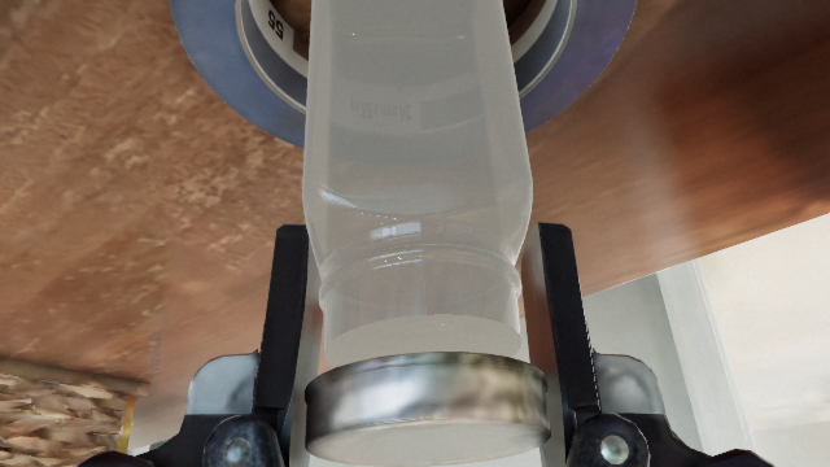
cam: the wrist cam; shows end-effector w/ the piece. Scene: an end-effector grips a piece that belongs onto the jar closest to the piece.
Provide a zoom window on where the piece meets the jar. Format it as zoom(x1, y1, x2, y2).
zoom(300, 127, 640, 467)
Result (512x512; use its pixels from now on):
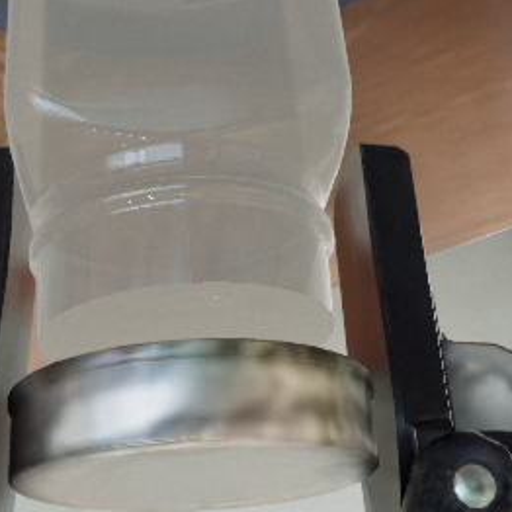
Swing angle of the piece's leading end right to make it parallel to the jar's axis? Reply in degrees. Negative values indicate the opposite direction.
0
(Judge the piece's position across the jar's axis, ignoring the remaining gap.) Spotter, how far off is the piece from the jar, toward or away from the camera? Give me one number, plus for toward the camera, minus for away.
-6.1 mm
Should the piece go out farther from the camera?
No
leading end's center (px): (190, 394)
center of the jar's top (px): (186, 341)
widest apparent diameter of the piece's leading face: 364 px
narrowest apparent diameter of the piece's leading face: 101 px
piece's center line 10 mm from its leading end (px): (194, 477)
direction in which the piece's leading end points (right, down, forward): [-0.04, -0.87, 0.50]
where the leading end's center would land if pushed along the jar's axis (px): (187, 356)
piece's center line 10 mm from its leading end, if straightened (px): (194, 477)
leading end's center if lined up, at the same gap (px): (188, 381)
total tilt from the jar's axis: 0°
